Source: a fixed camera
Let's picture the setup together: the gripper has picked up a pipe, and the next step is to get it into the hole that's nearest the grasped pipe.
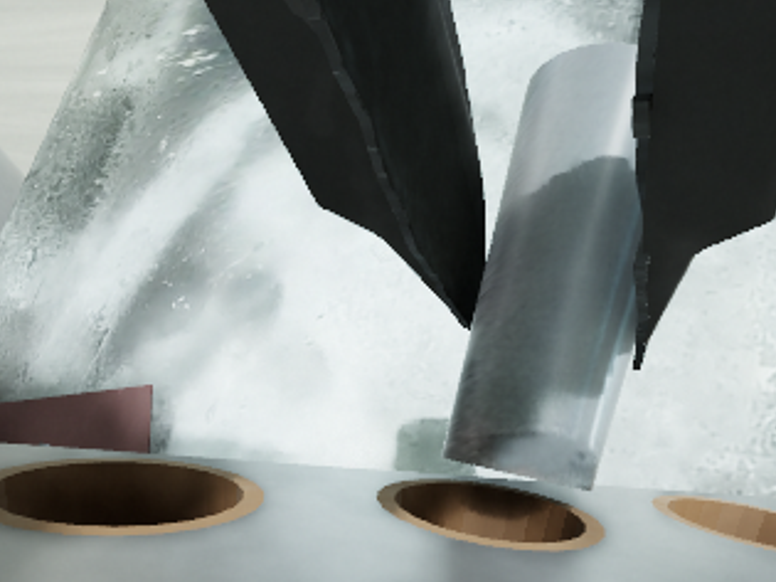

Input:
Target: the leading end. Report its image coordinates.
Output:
(515, 473)
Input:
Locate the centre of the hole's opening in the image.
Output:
(489, 508)
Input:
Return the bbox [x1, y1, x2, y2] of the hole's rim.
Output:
[394, 482, 585, 543]
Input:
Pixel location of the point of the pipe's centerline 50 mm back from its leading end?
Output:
(603, 132)
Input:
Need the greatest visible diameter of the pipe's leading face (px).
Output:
155 px
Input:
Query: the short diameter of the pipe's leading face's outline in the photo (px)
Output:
2 px
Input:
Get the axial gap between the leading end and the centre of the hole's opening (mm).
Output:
2.9 mm
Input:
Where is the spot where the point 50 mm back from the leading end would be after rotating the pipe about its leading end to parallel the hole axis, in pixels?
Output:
(591, 96)
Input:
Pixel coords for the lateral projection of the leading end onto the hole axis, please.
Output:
(492, 489)
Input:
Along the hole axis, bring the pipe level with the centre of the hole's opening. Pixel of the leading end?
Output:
(511, 491)
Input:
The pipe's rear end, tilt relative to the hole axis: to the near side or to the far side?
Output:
far side
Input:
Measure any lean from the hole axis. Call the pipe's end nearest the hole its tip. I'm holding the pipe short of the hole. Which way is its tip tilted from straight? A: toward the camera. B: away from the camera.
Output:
A
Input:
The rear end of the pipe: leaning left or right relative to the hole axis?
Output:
right
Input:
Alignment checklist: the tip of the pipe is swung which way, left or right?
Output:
left
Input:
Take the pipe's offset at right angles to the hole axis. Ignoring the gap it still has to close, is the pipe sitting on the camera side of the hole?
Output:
No
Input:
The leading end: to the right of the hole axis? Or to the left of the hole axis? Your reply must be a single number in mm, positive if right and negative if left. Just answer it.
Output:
2.8
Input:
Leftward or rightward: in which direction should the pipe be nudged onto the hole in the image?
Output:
Leftward
